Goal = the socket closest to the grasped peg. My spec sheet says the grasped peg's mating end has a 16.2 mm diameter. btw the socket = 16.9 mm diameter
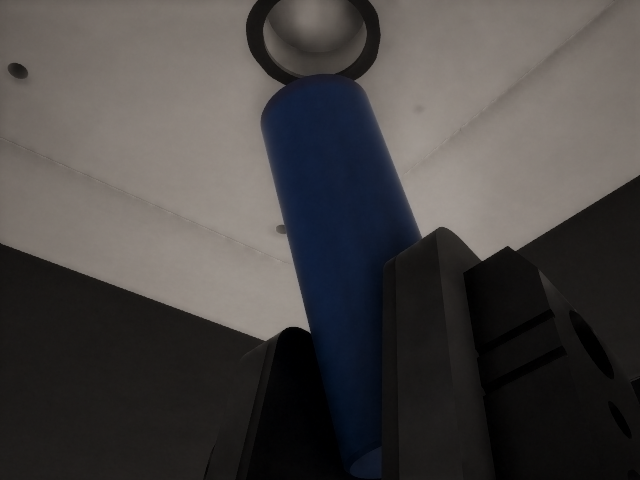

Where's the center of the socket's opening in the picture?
[314, 37]
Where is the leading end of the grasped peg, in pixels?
[314, 115]
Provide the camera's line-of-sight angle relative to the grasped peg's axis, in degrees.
45.7 degrees
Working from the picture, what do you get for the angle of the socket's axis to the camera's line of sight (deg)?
34.0 degrees
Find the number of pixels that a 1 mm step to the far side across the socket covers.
5.3
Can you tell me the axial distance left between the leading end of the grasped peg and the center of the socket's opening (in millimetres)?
19.6 mm
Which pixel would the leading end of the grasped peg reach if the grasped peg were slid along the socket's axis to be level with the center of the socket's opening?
[318, 36]
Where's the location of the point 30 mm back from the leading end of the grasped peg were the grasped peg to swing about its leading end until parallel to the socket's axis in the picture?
[308, 286]
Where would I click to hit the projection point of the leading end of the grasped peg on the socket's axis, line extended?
[311, 116]
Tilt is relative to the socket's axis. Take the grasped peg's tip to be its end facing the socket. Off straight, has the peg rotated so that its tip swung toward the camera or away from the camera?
Toward the camera
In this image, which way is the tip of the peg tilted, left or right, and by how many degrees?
Left, 13.9 degrees
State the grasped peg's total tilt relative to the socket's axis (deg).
14.3 degrees
